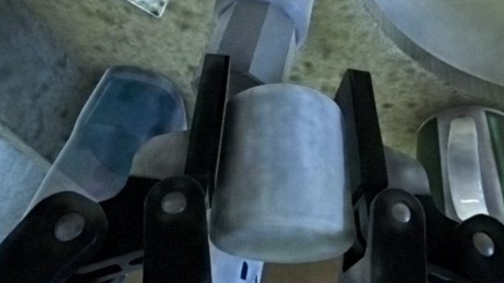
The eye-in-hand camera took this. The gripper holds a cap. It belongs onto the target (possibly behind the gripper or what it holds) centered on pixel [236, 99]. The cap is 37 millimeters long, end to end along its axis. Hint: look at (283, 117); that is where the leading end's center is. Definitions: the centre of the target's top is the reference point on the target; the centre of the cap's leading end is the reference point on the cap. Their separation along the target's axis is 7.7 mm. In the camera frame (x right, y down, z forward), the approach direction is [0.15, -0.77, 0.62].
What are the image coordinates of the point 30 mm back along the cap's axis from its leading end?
(280, 219)

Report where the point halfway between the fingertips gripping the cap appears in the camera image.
(284, 80)

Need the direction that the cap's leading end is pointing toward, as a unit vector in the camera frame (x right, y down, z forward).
[0.00, -0.79, 0.61]

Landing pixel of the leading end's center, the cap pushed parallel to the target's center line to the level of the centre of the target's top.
(287, 96)

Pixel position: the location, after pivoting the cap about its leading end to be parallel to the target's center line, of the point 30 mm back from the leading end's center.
(261, 216)

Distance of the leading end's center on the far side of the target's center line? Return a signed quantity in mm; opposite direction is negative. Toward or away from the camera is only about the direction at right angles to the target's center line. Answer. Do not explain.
-8

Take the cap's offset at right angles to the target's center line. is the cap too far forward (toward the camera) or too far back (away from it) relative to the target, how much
too far forward, 8 mm

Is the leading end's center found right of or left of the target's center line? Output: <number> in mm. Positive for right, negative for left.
15

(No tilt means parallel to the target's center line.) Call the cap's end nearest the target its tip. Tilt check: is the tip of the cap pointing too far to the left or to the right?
left

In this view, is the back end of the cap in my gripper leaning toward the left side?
No
